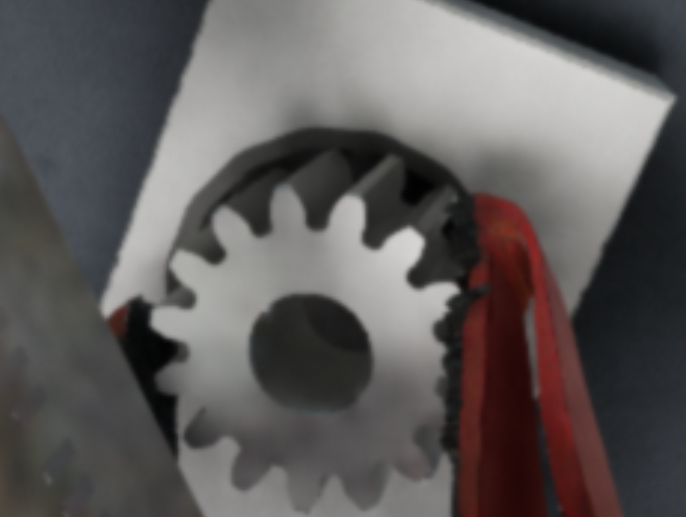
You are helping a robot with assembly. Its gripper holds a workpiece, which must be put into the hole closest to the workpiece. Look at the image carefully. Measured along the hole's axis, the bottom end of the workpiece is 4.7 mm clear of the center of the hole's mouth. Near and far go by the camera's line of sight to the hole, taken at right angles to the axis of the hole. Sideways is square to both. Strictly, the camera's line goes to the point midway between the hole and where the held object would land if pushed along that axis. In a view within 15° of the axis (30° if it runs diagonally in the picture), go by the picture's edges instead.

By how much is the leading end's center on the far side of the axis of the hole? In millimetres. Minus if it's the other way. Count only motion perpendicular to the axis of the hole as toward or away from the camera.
-2.8
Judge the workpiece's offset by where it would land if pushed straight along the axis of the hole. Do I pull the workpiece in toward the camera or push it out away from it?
Push it out away from the camera, 2.8 mm.
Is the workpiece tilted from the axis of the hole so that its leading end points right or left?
Right
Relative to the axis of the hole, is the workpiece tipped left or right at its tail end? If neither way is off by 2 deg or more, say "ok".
Left
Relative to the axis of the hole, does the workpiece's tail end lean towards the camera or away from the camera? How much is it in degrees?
4 deg away
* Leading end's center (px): (355, 299)
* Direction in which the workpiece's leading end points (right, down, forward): [0.24, -0.27, 0.93]
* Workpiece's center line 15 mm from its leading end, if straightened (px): (341, 328)
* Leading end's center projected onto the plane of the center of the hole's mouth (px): (359, 291)
